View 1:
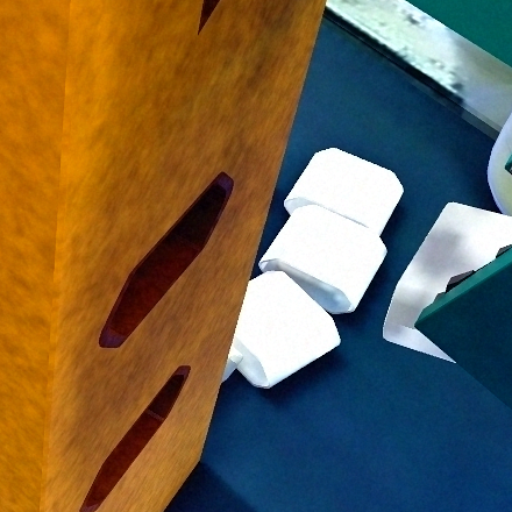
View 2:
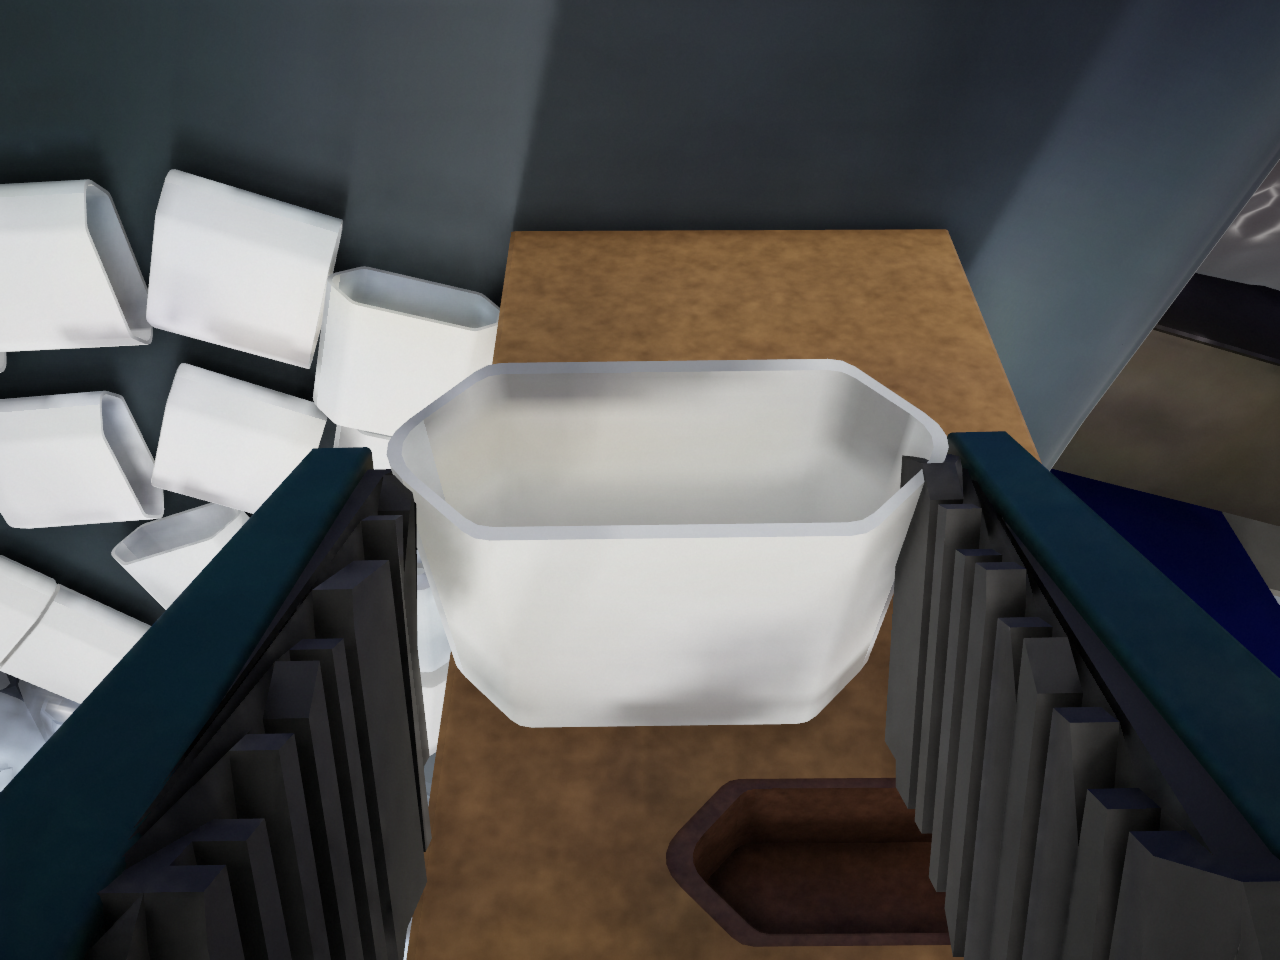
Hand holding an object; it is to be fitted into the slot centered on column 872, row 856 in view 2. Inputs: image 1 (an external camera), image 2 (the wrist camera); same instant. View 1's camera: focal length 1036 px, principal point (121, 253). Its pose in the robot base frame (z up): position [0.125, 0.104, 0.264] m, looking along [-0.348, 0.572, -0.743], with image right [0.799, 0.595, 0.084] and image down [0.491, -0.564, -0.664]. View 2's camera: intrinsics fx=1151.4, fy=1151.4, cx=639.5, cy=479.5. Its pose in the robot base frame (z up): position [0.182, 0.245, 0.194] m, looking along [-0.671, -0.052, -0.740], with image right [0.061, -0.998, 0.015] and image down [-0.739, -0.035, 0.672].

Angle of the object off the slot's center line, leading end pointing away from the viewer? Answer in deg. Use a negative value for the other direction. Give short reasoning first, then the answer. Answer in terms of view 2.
If it were straight, the object would be seen about 39° from end-on
It's seen about 25° from end-on
Its tail end leans 39 - 25 = 14° toward the viewer, so its leading end points away from the viewer
Answer: 14
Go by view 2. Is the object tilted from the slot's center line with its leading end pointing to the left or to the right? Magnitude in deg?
3° left
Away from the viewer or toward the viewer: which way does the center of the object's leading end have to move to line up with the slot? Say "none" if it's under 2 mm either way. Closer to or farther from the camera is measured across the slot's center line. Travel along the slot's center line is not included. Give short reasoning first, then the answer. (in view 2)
View 2: leading end at (661, 653), slot at (872, 856)
View 1: leading end at (420, 269), slot at (171, 258)
Let g be the gap along the axis, d the offset away from view 2's camera, and s the offset to the right in view 2
s ≈ -22.6 mm
In view 2 it looks 10.5 mm out along the axis: 0.52 g + 0.84 d + 0.14 s = 10.5
In view 1 it looks 39.3 mm out along the axis: 0.96 g + 0.16 d - 0.21 s = 39.3
Solving: g = 37.1 mm, d = -6.7 mm
Answer: Away
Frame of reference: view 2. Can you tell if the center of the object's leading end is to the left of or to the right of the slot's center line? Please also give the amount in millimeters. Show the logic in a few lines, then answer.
Leading end at (661, 653), slot at (872, 856)
Gap along the axis ≈ 37.0 mm
Pushed straight in, it lands at (657, 873)
Its miss has a component of 211.1 px to the left
Scale that way ≈ 9.36 px/mm
Offset = 211.1 / 9.36 = 22.6 mm
Answer: 22.6 mm left
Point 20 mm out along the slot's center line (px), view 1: (271, 312)
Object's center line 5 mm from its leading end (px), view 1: (448, 277)
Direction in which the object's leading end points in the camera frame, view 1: [-0.83, -0.27, 0.48]
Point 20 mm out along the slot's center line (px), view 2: (900, 749)
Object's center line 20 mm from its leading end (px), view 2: (665, 535)
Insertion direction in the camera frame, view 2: [0.00, 0.74, 0.67]
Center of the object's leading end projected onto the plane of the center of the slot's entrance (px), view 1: (237, 177)
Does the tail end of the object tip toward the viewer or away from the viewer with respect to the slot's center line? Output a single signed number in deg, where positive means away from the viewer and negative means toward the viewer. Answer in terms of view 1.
-10
